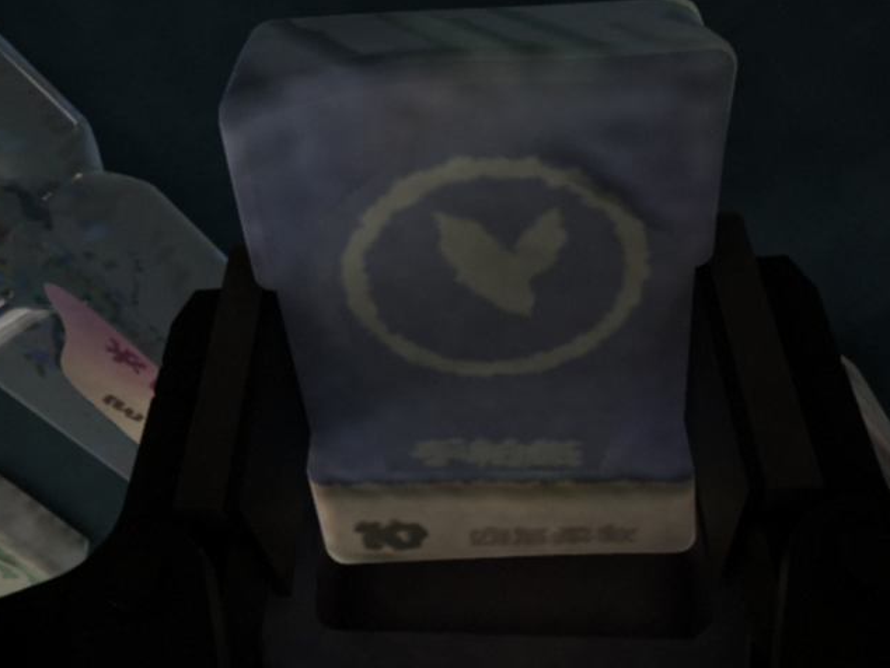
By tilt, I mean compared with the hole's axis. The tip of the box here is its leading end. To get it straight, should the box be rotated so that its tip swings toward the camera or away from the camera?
Away from the camera

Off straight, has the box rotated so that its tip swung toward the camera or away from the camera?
Toward the camera

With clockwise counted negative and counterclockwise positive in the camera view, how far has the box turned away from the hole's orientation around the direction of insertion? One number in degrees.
+2°

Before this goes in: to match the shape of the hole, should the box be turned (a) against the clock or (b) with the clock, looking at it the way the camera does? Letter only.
b

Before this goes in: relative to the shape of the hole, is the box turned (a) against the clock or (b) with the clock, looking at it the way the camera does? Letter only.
a

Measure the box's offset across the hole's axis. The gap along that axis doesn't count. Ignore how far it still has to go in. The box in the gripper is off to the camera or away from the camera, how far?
Away from the camera, 3.2 mm.
